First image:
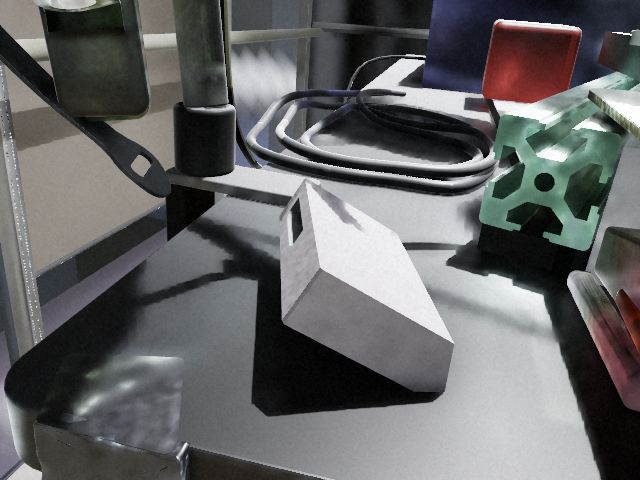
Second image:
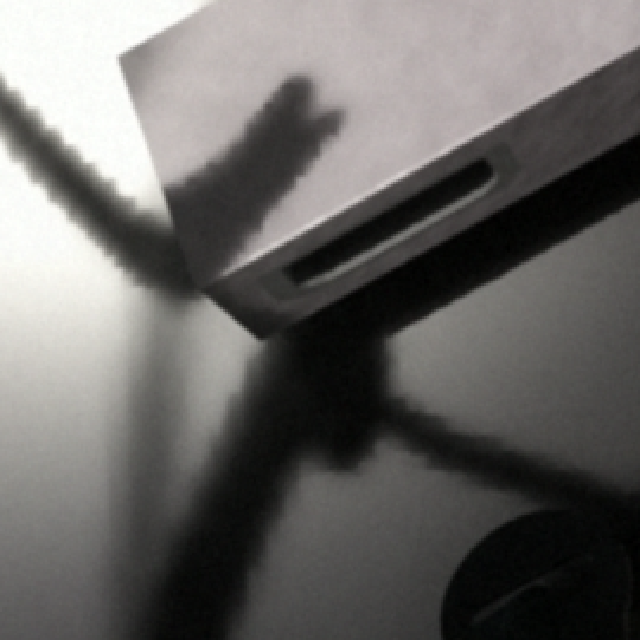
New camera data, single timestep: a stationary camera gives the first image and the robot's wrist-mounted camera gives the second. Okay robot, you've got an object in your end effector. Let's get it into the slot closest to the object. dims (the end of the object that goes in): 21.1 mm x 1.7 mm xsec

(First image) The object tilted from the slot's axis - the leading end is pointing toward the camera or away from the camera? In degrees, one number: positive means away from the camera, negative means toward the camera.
7
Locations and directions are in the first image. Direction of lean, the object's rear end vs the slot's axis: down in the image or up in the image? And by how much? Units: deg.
Up, 14°
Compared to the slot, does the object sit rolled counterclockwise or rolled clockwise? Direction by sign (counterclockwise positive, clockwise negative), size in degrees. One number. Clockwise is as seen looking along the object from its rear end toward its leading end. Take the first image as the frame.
-2
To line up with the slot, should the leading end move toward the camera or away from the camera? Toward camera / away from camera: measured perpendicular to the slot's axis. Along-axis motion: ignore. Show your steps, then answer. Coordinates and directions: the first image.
The first image: leading end at [169, 193], slot at [294, 221]
The second image: leading end at [506, 524], slot at [393, 226]
Let g be the gap along the axis, d the offset away from the first image's camera, and s the offset downward in the first image
s ≈ 10.4 mm
In the first image it looks 34.0 mm out along the axis: 0.97 g + 0.23 d - 0.01 s = 34.0
In the second image it looks -1.7 mm across the axis (right is positive): -0.87 d + 0.49 s = -1.7
Solving: g = 33.3 mm, d = 7.8 mm
Answer: Toward
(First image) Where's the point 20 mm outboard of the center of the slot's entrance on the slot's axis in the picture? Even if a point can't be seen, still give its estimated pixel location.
[232, 185]
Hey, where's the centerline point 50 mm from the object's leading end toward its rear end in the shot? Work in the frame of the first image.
[16, 52]
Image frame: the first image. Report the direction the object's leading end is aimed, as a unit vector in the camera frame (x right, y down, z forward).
[0.65, 0.66, 0.37]
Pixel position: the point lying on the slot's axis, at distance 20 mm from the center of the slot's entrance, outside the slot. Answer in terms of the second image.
[455, 368]
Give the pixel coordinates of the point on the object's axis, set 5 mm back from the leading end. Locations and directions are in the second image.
[519, 558]
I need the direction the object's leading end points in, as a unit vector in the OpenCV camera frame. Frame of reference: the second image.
[-0.32, -0.59, 0.74]
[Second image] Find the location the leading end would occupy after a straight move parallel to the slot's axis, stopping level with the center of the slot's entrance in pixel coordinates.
[404, 287]
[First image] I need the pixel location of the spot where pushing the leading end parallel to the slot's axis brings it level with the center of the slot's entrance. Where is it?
[271, 250]
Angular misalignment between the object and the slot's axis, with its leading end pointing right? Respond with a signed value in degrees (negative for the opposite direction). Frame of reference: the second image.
1
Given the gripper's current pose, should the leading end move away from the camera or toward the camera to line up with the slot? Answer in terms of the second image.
Toward
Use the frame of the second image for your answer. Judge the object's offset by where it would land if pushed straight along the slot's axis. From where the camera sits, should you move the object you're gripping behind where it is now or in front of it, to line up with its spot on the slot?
In front
